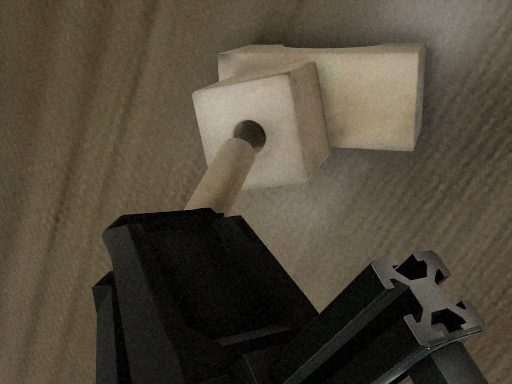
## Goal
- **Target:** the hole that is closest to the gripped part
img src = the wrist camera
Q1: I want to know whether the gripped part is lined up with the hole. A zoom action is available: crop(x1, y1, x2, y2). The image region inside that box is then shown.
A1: crop(180, 100, 300, 220)
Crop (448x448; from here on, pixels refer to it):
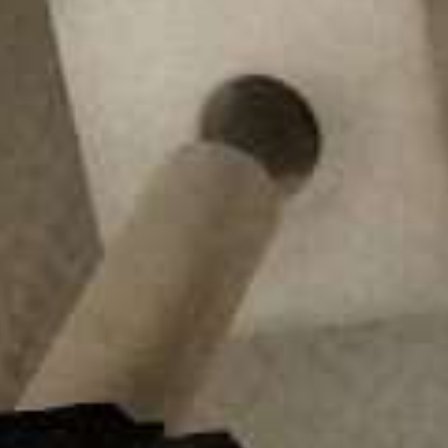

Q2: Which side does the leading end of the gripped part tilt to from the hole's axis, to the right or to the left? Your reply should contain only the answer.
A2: left

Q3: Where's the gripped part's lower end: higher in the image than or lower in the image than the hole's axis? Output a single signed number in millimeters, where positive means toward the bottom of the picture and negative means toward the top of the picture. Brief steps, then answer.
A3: Leading end at (217, 195), hole at (257, 139)
Gap along the axis ≈ 10.6 mm
Pushed straight in, it lands at (271, 157)
Its miss has a component of 15.9 px toward the bottom of the picture
Scale that way ≈ 13.21 px/mm
Offset = 15.9 / 13.21 = 1.2 mm
Answer: 1.2

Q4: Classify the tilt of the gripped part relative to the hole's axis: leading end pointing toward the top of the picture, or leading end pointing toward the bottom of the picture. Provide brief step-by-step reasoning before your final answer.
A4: Leading end at (217, 195)
20 mm back along its center line: (127, 369)
If it were straight, that would be at (93, 284)
The difference has a component of 86.1 px toward the bottom of the picture
At about 15.44 px/mm, that's 86.1 / 15.44 = 5.6 mm
Its rear end leans asin(5.6 / 20) = 16° that way, so its leading end points toward the top of the picture
Answer: up
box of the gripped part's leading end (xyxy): [153, 137, 282, 252]
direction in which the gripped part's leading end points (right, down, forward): [0.25, -0.59, 0.77]
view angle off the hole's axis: 26°
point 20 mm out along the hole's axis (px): (147, 215)
